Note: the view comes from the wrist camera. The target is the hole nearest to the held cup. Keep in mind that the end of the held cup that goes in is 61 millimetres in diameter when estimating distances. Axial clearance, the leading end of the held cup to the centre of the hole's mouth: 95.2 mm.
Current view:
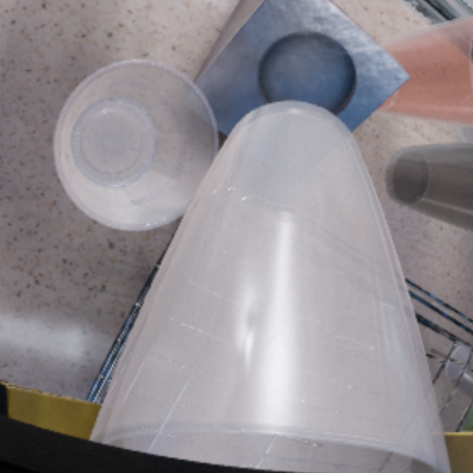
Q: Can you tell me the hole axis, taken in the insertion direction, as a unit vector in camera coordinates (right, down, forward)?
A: [0.04, -0.57, 0.82]

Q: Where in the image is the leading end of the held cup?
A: (291,159)

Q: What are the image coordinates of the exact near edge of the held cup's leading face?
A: (291,99)

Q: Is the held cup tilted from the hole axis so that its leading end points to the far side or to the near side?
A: near side

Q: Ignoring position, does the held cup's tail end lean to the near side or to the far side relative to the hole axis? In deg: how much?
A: 4° to the far side

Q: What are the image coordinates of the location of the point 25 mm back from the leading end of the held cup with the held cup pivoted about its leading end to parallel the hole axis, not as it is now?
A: (289,190)

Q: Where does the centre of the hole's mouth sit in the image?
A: (306,79)

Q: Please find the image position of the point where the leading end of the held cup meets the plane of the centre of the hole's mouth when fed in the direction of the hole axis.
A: (294,87)

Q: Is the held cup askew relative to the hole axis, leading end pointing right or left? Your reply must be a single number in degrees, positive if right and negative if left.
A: +1

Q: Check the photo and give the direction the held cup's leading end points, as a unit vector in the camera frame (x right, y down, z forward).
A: [0.05, -0.62, 0.78]

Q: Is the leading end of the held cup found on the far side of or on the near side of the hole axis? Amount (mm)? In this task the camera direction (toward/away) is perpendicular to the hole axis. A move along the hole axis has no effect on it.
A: 5 mm to the far side

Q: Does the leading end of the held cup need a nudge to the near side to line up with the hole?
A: yes

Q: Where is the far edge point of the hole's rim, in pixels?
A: (305,125)

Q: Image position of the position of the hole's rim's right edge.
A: (356,81)
